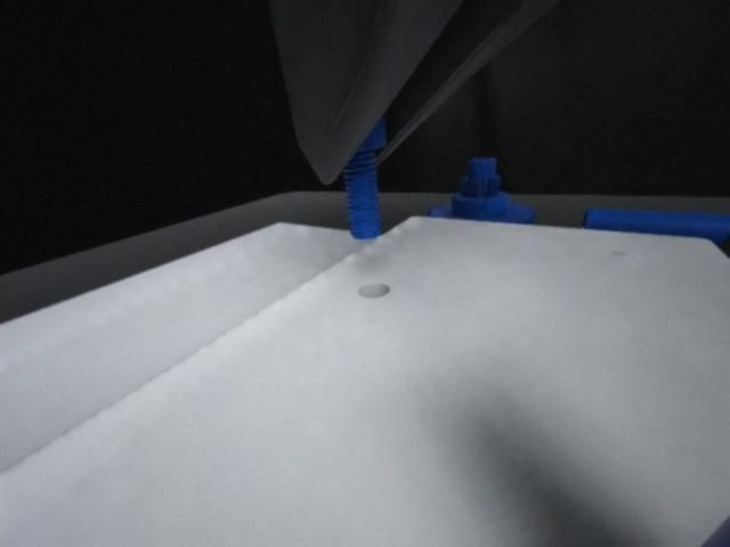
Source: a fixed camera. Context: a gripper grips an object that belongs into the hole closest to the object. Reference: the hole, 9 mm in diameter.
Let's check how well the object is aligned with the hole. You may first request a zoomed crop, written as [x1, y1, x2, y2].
[270, 70, 520, 320]
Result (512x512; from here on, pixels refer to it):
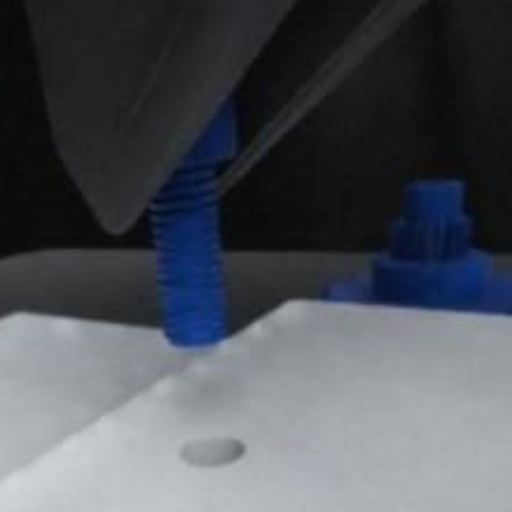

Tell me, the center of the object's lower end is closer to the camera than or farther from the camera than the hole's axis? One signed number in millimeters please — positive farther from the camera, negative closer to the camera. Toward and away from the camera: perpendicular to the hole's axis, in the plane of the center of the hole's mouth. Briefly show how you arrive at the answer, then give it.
Leading end at [196, 336], hole at [211, 449]
Gap along the axis ≈ 17.5 mm
Pushed straight in, it lands at [207, 456]
Its miss has a component of 6.3 px closer to the camera
Scale that way ≈ 3.54 px/mm
Offset = 6.3 / 3.54 = 1.8 mm
Answer: -1.8

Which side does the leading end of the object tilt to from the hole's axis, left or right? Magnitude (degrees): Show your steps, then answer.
Leading end at [196, 336]
20 mm back along its center line: [179, 164]
If it were straight, that would be at [180, 164]
The difference has a component of 0.8 px left
At about 9.06 px/mm, that's 0.8 / 9.06 = 0.1 mm
Its upper end leans asin(0.1 / 20) = 0° that way
Answer: 0 deg

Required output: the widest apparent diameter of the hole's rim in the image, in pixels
63

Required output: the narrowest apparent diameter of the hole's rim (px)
31

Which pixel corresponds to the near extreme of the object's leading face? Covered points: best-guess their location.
[197, 347]

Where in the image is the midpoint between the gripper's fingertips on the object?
[130, 178]

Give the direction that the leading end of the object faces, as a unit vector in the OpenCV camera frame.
[0.09, 0.89, 0.45]
